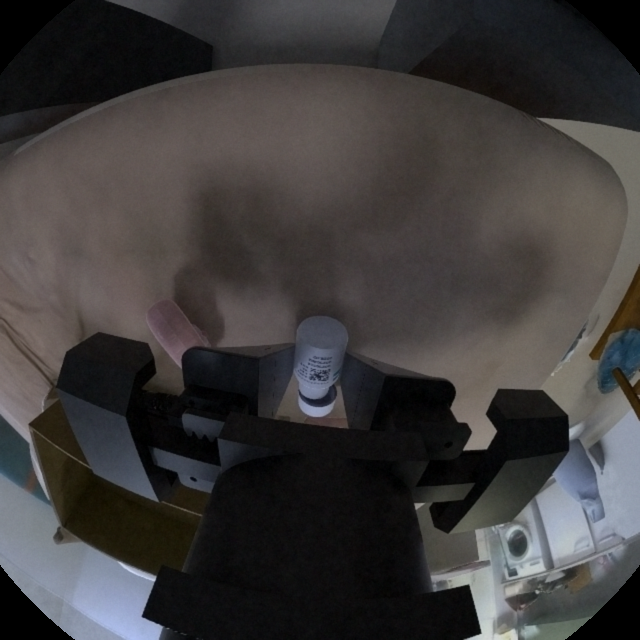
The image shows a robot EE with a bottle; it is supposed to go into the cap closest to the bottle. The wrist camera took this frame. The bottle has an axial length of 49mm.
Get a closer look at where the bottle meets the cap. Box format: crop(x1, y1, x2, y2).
crop(270, 320, 380, 430)
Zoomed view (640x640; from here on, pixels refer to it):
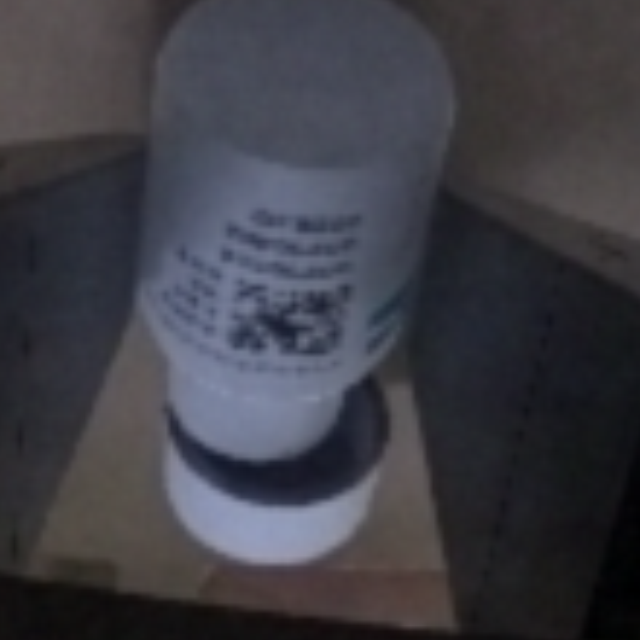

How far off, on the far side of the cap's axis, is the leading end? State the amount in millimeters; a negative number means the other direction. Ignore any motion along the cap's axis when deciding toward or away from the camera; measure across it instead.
2

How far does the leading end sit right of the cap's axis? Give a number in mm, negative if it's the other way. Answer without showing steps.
-3

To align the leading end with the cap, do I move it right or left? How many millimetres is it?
3 mm right

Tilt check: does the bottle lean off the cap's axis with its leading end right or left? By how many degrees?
1.2° left

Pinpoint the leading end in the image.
[254, 389]

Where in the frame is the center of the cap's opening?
[278, 414]

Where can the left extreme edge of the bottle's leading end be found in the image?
[169, 375]

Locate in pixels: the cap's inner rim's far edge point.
[288, 341]

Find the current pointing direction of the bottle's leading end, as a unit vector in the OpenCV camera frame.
[-0.12, 0.77, 0.63]

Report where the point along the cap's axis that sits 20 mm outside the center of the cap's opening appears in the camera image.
[297, 294]

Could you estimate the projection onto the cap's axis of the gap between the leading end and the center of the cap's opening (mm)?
1

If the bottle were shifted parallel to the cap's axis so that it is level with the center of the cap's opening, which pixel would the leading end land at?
[254, 395]
